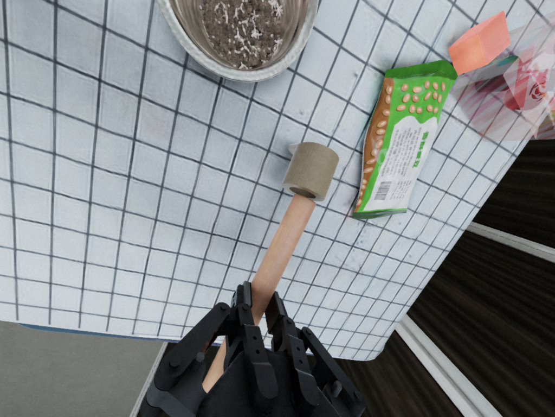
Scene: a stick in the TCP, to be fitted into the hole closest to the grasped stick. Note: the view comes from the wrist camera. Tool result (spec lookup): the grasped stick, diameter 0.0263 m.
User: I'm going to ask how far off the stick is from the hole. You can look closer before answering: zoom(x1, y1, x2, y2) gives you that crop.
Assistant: zoom(240, 180, 370, 310)
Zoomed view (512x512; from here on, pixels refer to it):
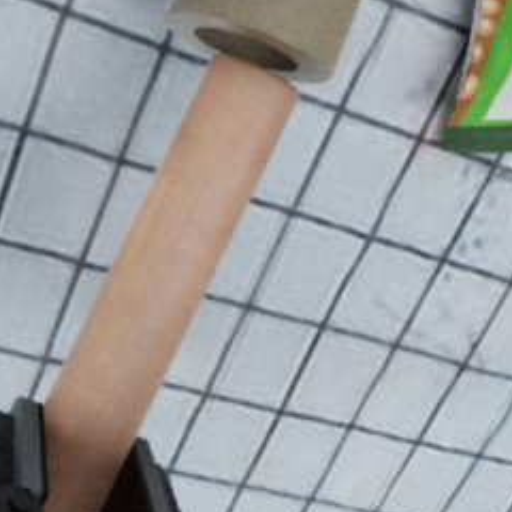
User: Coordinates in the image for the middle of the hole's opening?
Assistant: (245, 50)
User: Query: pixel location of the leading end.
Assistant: (257, 71)
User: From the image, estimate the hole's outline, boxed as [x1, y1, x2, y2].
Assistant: [194, 27, 297, 71]
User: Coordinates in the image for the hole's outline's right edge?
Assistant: (297, 69)
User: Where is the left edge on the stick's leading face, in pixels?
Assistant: (214, 51)
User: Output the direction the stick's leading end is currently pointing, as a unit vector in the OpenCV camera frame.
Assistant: [0.44, -0.90, 0.01]
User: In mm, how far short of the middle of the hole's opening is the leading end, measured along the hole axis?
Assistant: 3.3 mm
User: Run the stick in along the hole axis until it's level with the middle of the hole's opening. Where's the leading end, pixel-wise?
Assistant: (261, 60)
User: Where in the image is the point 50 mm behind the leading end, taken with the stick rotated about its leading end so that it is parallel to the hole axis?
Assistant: (192, 244)
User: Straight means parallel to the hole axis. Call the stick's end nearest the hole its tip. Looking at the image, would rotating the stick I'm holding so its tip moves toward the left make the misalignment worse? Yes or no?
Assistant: No
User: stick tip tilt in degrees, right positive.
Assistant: 5.0
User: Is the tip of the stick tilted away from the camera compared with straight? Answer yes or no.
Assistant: no
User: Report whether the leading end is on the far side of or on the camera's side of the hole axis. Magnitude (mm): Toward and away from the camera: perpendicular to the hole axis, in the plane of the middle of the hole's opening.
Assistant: Can't tell exactly from this view: probably between 2.0 mm to the camera's side and 10.0 mm to the far side. A closer look or another angle would help.
